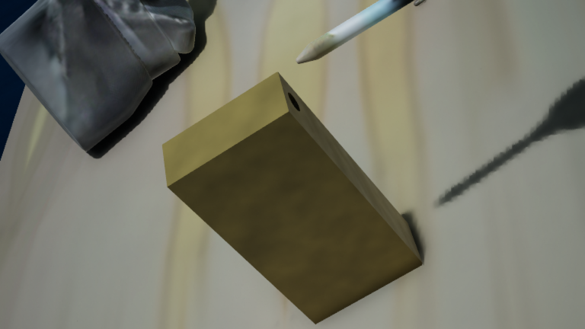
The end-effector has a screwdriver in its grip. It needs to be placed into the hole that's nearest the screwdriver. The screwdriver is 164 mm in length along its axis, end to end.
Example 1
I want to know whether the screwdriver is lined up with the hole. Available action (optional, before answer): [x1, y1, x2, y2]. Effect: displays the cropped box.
[230, 0, 410, 180]
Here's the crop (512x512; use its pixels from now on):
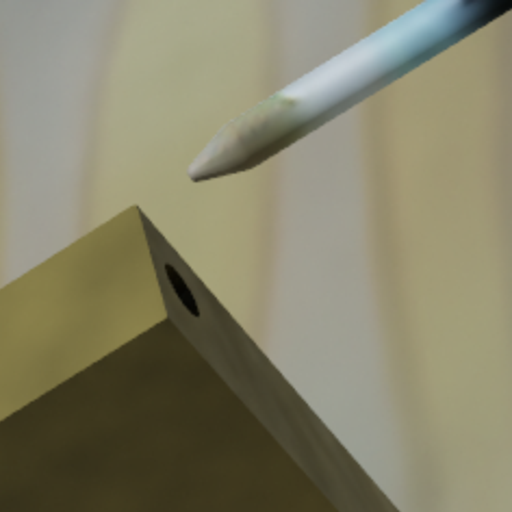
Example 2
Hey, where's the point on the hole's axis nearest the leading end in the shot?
(242, 252)
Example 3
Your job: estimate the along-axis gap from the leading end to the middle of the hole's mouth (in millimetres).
7.8 mm
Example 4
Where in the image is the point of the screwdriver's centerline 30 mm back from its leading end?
(428, 24)
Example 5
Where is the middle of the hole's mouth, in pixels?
(182, 290)
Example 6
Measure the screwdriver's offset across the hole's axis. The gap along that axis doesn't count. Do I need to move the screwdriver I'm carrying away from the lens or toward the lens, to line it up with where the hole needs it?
I need to move it away from the lens.
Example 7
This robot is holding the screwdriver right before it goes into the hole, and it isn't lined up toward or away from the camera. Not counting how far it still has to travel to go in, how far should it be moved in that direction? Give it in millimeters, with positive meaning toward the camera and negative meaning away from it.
-2.4 mm
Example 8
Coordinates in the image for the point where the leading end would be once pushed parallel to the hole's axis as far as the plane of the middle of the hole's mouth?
(129, 215)
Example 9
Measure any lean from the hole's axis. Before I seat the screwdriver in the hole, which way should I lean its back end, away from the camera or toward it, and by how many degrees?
Toward the camera, by 12 degrees.
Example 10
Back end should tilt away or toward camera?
toward
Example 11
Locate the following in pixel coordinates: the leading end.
(189, 177)
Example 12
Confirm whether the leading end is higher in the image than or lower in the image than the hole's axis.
higher
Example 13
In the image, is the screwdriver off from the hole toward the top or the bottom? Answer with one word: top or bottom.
top
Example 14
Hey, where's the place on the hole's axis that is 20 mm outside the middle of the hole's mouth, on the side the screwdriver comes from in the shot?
(337, 193)
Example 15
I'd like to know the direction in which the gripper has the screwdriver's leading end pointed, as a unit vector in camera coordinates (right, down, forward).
[-0.84, 0.54, 0.05]
